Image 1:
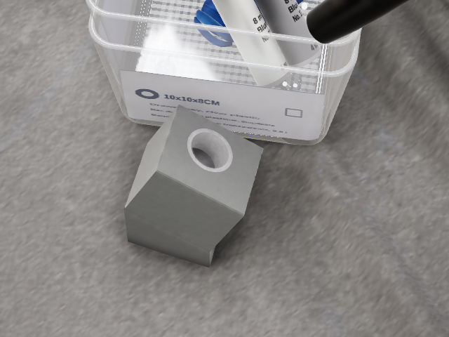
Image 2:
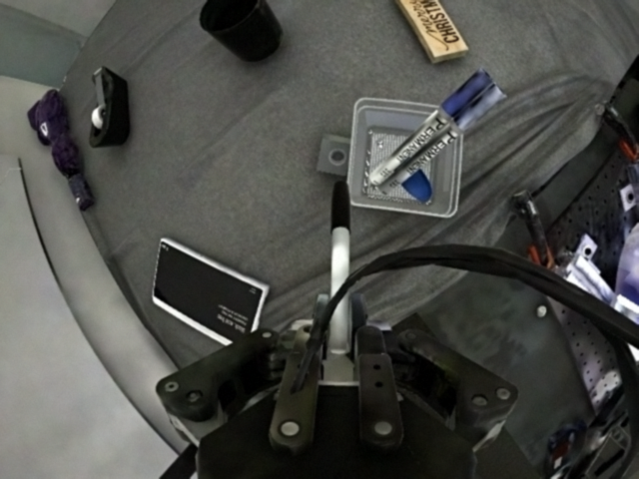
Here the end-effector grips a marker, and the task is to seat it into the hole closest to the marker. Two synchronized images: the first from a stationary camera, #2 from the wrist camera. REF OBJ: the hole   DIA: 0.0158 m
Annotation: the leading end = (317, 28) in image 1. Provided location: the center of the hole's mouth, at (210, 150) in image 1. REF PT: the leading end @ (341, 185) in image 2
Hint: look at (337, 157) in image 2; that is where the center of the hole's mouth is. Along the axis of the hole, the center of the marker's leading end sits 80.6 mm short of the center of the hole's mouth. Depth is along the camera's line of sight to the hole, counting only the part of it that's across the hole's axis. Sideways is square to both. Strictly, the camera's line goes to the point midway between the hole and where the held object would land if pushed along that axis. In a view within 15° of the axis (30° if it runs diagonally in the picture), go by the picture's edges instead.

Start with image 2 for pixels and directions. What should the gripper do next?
Swing the marker's rear end 18 deg to the near side, pivoting on its leading end. Move the marker 2.9 mm left and 2.3 mm to the near side. Then guide it straight in.
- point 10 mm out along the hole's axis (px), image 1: (221, 136)
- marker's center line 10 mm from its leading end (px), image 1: (338, 15)
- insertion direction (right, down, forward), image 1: [-0.44, 0.49, 0.75]
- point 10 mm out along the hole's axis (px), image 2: (337, 159)
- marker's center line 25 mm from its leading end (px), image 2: (340, 206)
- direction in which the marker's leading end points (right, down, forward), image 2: [0.06, -0.77, 0.64]
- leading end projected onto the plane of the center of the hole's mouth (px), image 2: (340, 159)
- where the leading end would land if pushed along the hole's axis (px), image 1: (215, 145)
